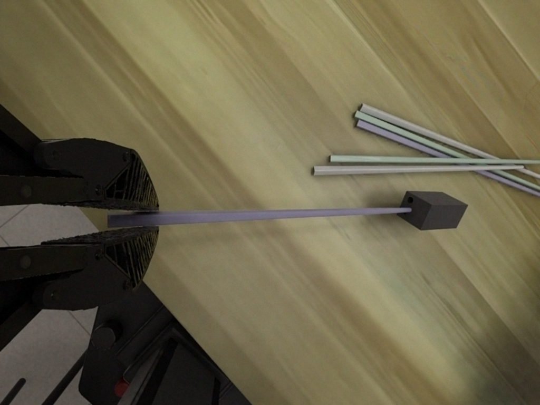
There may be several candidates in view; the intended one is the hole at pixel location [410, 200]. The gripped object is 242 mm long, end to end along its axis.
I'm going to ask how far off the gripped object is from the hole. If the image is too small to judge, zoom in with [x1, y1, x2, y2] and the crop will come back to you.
[350, 160, 450, 260]
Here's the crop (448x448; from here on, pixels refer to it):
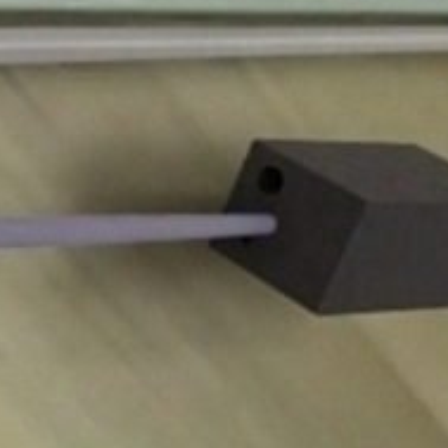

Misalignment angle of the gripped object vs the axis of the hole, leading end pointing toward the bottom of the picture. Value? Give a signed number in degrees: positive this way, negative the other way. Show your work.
Leading end at (270, 223)
50 mm back along its center line: (78, 230)
If it were straight, that would be at (90, 226)
The difference has a component of 4.1 px toward the bottom of the picture
At about 5.42 px/mm, that's 4.1 / 5.42 = 0.8 mm
Its back end leans asin(0.8 / 50) = 1° that way, so its leading end points toward the top of the picture
So: -1

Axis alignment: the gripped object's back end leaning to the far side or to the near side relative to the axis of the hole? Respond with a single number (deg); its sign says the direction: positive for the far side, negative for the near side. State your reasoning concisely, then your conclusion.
If it were straight, the gripped object would be seen about 37° from end-on
It's seen about 41° from end-on
Its back end leans 41 - 37 = 4° to the far side, so its leading end points to the near side
So: 4
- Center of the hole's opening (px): (270, 180)
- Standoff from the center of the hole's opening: 0.2 mm
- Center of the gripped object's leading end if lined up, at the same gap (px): (269, 180)
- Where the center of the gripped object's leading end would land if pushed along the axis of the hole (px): (270, 223)
